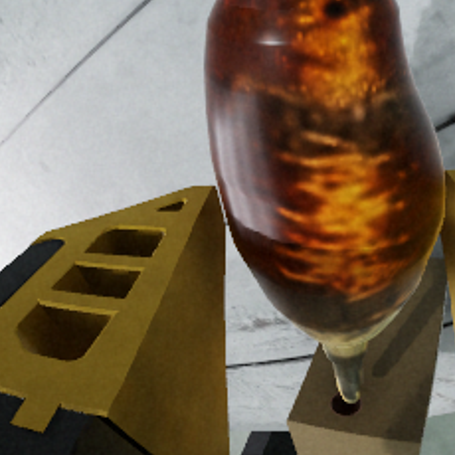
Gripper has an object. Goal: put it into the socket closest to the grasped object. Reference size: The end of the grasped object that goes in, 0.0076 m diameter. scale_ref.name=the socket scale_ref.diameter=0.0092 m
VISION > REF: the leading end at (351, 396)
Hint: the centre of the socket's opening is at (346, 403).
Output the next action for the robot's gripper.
Swing the object's back end 3 degrees farther from the camera, pivoting on its leading end. Move the object 2 mm left. Then guide it straight in.
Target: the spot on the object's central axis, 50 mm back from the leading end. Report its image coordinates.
(338, 303)
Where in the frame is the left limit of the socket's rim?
(331, 404)
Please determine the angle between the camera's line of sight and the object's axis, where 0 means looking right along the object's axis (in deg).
27 degrees
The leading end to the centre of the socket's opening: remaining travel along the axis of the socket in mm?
5 mm
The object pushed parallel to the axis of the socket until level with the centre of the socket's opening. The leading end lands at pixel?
(352, 402)
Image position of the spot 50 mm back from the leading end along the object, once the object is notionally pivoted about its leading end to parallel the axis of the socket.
(341, 294)
